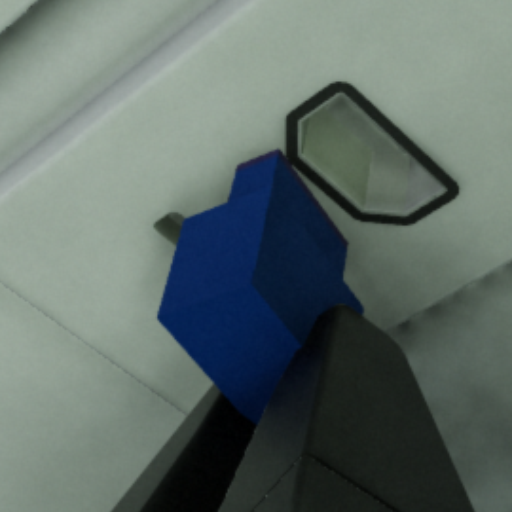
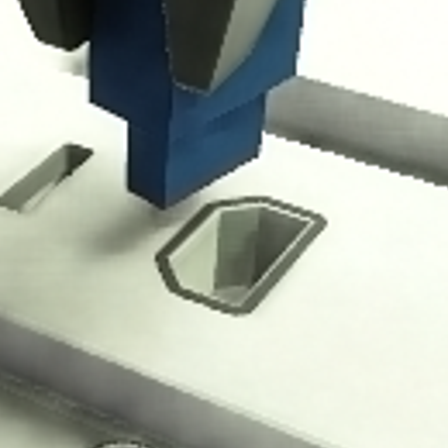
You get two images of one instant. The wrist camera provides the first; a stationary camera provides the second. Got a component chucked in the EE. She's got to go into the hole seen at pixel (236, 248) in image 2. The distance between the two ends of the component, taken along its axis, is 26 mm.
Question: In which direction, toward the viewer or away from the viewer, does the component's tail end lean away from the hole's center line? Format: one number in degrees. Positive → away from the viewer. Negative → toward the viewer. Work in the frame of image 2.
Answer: 0

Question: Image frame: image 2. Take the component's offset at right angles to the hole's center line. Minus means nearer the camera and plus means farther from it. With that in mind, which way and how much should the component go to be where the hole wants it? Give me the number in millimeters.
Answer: -7.4 mm

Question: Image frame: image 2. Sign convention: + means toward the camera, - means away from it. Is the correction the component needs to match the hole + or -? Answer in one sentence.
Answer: The correction is +.

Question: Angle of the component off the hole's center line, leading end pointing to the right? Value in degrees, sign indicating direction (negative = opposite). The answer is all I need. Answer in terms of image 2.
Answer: -1
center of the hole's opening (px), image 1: [365, 163]
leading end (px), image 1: [286, 207]
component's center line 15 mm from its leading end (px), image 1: [270, 292]
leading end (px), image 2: [187, 169]
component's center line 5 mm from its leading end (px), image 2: [190, 130]
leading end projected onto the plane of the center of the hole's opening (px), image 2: [185, 209]
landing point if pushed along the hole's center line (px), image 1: [292, 178]

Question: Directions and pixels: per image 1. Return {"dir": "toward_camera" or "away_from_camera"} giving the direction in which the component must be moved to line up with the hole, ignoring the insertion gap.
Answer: {"dir": "toward_camera"}

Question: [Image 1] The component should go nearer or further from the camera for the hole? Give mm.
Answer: Nearer, 4.4 mm.
